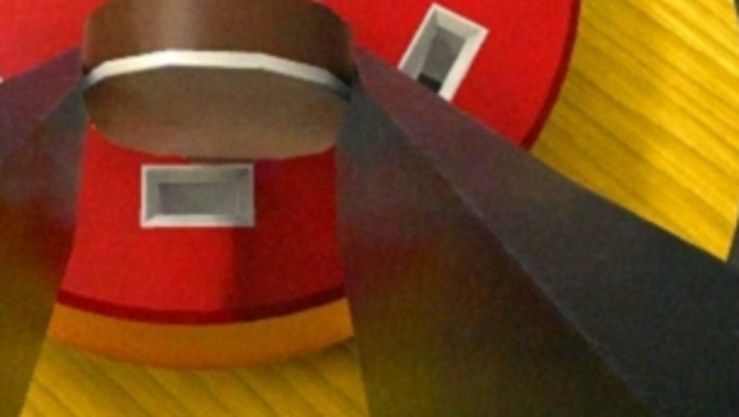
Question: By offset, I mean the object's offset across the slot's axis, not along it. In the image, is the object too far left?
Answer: No
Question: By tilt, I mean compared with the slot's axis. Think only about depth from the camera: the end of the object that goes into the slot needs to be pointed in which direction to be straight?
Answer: Toward the camera
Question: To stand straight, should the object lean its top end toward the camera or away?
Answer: away
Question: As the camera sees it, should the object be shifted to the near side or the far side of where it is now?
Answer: the near side
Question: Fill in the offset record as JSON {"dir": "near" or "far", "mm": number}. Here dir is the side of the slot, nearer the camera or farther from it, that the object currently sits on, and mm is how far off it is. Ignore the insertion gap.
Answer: {"dir": "far", "mm": 4.3}
